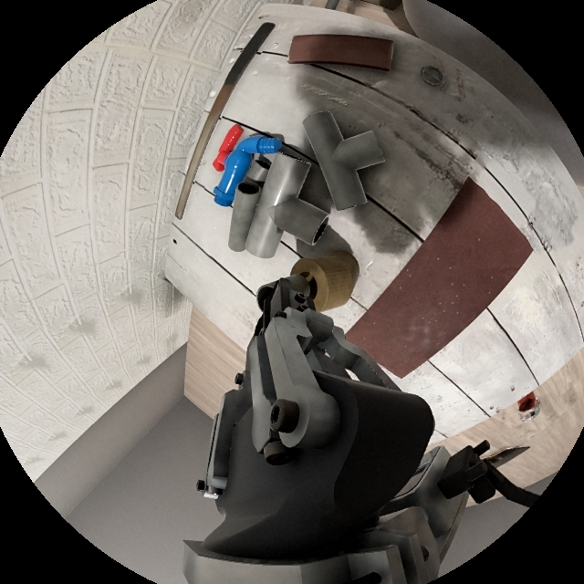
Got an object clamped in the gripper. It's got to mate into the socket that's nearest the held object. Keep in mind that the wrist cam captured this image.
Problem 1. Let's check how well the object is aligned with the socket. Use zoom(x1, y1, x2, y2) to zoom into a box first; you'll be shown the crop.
zoom(260, 240, 360, 340)
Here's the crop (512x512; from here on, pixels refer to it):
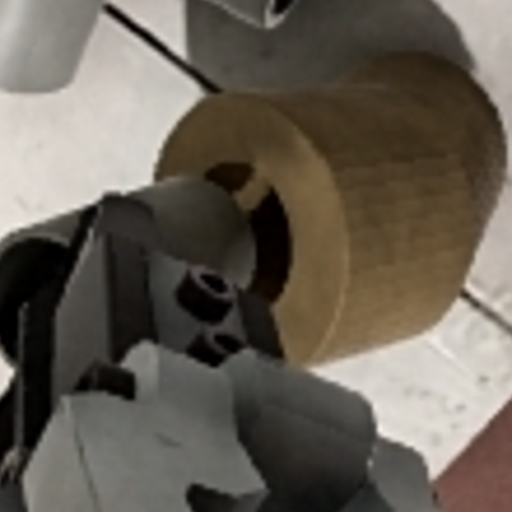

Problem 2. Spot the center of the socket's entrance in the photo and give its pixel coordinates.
(237, 239)

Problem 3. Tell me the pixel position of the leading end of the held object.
(192, 245)

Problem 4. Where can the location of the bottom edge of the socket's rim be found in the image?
(251, 316)

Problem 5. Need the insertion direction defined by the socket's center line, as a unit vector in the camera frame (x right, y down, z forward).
[0.78, -0.15, 0.60]

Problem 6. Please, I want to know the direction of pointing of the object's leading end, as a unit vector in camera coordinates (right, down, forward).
[0.50, -0.23, 0.84]

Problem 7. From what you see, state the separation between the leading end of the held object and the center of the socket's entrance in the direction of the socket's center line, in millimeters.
7 mm

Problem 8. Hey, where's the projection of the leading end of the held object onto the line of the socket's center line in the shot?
(203, 245)

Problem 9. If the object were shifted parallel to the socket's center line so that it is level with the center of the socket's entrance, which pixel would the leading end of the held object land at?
(225, 239)

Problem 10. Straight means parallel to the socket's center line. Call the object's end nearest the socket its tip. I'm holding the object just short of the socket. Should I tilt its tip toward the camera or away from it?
Toward the camera.

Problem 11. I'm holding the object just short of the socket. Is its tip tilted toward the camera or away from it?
Away from the camera.

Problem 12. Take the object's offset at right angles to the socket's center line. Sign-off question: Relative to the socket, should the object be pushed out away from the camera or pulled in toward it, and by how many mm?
In toward the camera, 3 mm

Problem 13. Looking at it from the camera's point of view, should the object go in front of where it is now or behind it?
front
